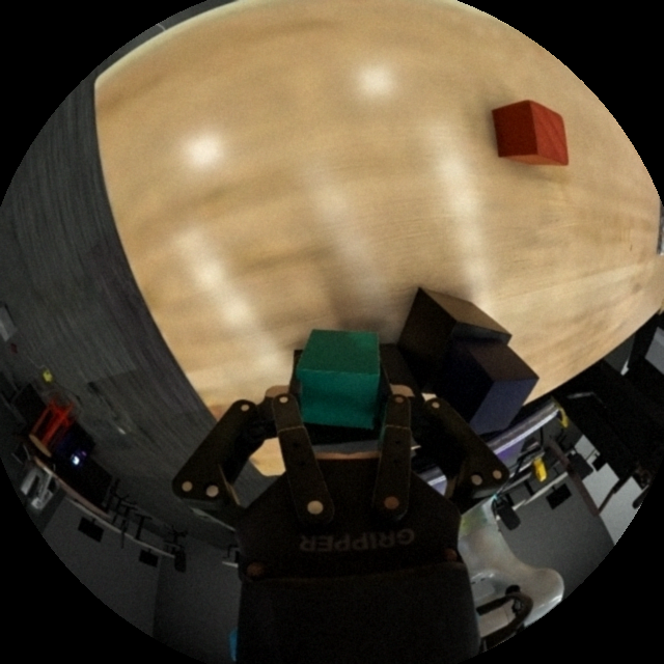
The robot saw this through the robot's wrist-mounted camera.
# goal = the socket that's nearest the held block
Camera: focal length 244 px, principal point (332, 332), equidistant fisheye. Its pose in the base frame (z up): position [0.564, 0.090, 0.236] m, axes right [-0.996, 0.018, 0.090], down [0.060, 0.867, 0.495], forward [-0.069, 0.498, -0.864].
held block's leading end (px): (341, 403)
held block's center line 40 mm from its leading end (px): (341, 356)
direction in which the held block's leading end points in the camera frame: [0.01, 0.87, 0.49]
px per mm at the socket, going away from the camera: 1.0
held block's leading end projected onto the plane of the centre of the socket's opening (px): (341, 404)
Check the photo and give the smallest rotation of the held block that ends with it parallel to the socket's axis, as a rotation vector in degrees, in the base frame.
[0, 0, 1]
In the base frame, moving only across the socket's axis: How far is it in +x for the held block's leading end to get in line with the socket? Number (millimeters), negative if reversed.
-19.9
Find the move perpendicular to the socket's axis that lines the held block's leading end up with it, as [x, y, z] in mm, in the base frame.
[-19.9, 0.0, 0.3]
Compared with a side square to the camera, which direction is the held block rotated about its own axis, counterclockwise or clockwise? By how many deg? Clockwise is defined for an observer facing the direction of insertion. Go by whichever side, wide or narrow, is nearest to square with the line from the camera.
clockwise, 5°
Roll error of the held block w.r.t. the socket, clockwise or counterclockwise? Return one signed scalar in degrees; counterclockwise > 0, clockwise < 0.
-13
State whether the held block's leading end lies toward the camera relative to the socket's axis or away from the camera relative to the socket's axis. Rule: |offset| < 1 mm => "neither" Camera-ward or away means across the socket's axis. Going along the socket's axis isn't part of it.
toward
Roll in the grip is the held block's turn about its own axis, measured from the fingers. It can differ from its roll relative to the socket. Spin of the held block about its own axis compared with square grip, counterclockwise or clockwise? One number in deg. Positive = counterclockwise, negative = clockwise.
-9
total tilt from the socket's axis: 1°
